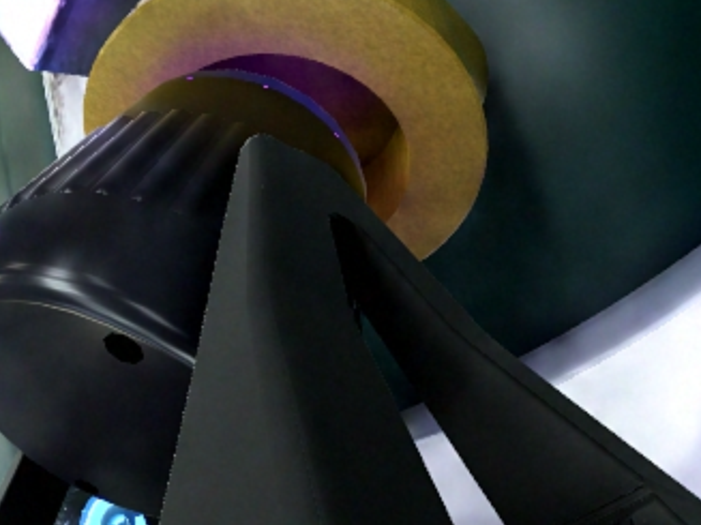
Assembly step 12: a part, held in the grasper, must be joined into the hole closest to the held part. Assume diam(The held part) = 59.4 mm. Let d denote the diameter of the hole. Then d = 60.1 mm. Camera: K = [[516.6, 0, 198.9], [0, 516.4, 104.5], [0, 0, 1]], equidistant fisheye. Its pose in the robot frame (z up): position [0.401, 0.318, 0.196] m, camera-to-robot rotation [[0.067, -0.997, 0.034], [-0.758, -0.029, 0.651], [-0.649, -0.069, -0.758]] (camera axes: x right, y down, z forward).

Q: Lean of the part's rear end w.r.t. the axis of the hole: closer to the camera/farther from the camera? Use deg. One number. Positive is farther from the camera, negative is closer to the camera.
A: -12

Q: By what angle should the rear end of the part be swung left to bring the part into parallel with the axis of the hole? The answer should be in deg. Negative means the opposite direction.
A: -5

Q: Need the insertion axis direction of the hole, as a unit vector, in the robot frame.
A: [0.60, 0.34, -0.73]

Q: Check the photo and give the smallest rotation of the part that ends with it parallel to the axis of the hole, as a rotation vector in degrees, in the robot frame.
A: [2, -13, -4]

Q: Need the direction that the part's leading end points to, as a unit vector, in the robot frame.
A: [0.40, 0.35, -0.85]

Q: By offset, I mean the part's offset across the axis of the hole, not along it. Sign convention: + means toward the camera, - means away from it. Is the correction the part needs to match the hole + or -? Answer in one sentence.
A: The correction is +.

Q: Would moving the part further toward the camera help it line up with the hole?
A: Yes
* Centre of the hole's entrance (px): (276, 171)
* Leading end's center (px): (234, 193)
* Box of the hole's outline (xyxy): [150, 54, 410, 257]
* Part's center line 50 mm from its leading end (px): (143, 361)
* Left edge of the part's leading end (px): (116, 154)
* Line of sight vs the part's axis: 34 degrees
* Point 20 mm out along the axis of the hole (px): (261, 237)
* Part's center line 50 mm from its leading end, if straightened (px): (166, 403)
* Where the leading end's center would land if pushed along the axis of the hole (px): (240, 170)
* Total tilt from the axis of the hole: 13 degrees
